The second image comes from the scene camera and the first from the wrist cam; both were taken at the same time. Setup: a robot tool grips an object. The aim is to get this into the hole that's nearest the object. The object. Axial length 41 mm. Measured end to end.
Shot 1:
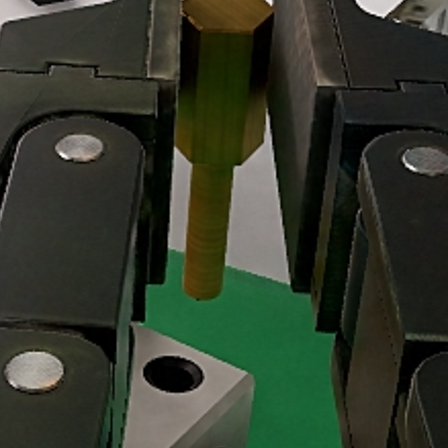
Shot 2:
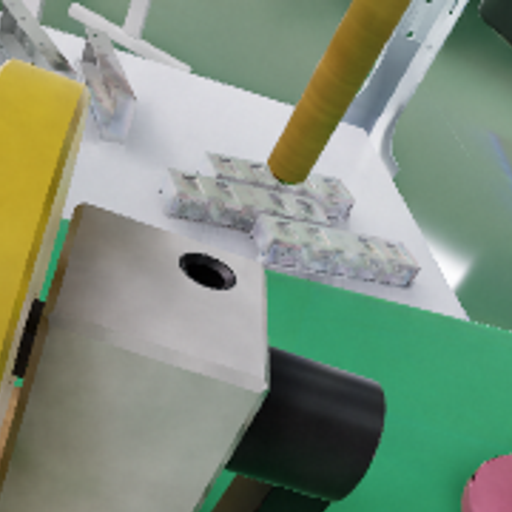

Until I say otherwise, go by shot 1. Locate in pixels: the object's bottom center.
(202, 291)
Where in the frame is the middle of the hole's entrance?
(173, 374)
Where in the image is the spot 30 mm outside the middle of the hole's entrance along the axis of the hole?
(194, 174)
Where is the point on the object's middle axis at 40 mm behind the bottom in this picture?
(226, 14)
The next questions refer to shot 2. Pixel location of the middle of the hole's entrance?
(207, 270)
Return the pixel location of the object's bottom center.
(283, 175)
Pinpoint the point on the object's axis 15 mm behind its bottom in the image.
(356, 46)
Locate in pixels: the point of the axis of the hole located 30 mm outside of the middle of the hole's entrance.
(319, 19)
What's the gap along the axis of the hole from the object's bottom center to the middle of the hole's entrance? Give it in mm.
14.8 mm
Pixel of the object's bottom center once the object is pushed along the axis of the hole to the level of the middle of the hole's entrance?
(232, 283)
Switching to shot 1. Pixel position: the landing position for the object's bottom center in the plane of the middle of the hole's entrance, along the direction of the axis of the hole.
(191, 387)
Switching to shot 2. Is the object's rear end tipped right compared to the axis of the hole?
Yes
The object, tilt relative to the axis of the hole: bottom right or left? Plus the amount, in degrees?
Left, 4°
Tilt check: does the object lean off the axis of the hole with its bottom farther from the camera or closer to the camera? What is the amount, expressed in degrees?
Farther, 7°
